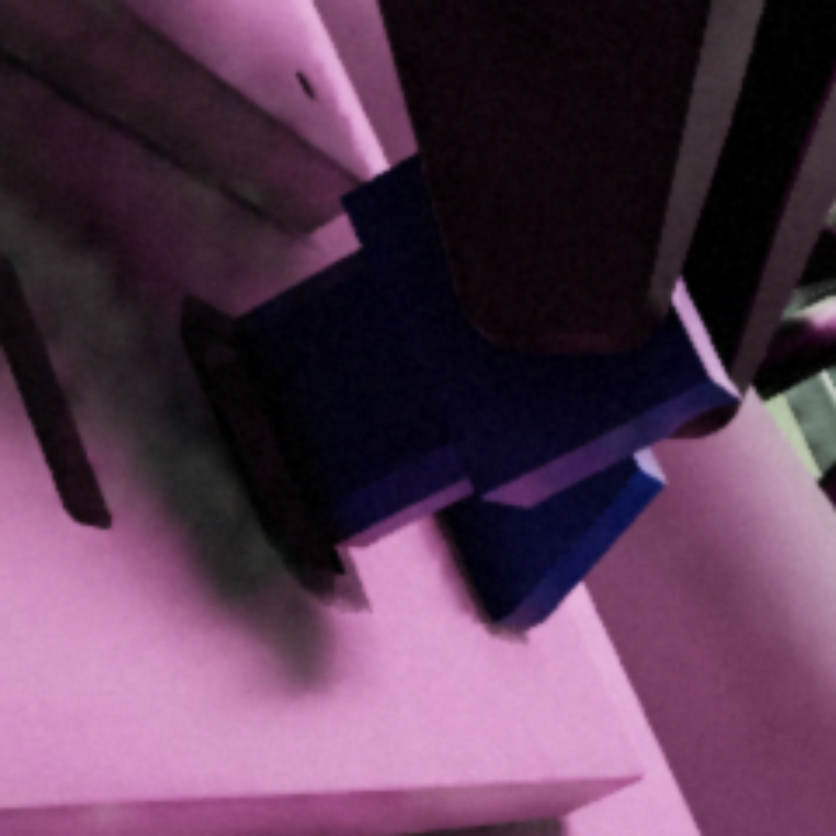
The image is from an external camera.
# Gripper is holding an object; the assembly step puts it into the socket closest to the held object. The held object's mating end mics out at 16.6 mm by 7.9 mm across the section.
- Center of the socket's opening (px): (268,448)
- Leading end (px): (292,434)
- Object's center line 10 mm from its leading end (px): (422,364)
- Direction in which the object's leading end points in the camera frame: [-0.85, 0.44, 0.30]
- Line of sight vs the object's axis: 73 degrees
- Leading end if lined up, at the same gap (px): (295,433)
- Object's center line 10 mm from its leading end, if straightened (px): (421,361)
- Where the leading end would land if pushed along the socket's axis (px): (264,449)
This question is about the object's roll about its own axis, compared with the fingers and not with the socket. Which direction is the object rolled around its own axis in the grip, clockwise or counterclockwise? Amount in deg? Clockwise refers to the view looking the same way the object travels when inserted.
Counterclockwise, 16 degrees
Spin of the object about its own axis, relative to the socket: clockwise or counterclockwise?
Counterclockwise
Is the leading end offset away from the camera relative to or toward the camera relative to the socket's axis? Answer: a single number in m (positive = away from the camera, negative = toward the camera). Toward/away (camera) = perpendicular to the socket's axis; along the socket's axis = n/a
-0.001
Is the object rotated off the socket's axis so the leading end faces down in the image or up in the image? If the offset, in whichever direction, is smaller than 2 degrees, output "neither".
neither
